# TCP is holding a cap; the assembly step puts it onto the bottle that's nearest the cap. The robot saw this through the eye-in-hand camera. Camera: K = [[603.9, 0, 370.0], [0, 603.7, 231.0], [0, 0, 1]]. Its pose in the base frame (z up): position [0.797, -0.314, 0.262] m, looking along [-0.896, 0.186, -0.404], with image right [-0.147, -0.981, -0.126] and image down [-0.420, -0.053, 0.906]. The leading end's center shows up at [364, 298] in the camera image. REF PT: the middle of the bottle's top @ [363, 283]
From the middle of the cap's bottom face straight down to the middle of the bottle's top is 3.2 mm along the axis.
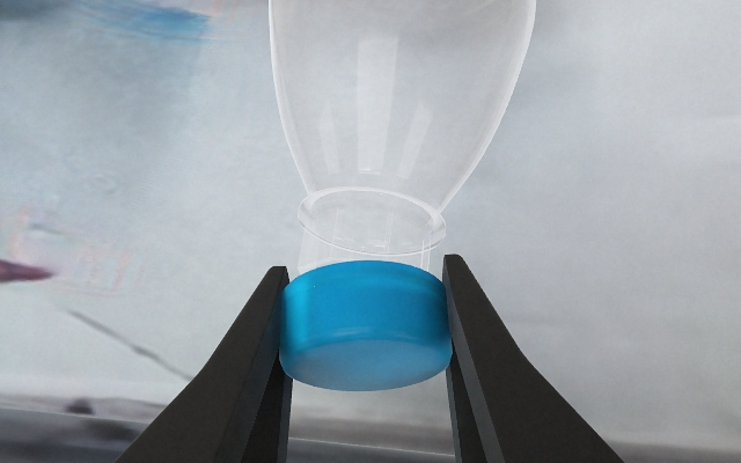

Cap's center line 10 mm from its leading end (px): [365, 346]
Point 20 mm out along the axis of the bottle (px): [349, 383]
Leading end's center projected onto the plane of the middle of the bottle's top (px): [366, 283]
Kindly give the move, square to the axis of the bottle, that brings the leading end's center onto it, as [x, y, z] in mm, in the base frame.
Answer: [-0.1, 0.6, 0.0]
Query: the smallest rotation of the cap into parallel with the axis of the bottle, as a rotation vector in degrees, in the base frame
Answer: [-10, -6, 0]
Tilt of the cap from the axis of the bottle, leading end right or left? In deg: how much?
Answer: Left, 8.8°
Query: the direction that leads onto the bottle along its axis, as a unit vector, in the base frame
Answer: [0.00, 0.00, -1.00]
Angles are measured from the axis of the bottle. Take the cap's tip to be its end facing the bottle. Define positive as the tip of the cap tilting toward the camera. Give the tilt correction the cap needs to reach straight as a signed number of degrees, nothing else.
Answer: 7.8
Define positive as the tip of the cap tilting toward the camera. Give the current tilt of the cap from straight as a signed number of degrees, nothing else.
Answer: -7.8
